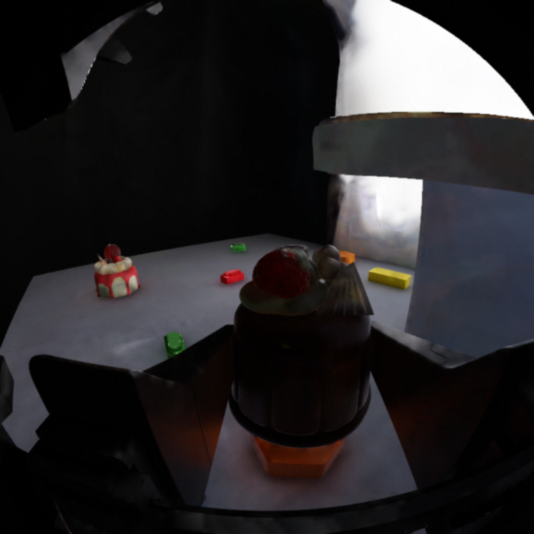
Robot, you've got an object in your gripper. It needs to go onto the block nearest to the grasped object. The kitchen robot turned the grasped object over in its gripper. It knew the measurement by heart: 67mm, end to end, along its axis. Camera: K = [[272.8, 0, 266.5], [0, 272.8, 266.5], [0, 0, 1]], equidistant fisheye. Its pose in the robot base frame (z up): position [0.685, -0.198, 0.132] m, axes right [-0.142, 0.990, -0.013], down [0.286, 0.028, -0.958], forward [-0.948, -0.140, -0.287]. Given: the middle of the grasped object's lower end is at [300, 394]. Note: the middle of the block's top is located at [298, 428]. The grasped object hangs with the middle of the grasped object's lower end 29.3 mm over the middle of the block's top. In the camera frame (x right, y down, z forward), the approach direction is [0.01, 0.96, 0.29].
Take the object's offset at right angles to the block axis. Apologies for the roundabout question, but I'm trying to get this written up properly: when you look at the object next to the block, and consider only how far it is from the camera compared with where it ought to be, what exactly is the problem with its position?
It's too close to the camera

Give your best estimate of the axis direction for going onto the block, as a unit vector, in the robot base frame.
[0.00, 0.00, -1.00]

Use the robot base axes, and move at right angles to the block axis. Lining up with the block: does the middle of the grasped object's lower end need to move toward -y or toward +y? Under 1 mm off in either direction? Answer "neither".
neither

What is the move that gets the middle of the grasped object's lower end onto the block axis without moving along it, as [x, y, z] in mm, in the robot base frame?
[-3.5, 0.4, 0.0]
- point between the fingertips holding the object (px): [296, 336]
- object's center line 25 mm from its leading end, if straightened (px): [304, 349]
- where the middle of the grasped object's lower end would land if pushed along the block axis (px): [297, 433]
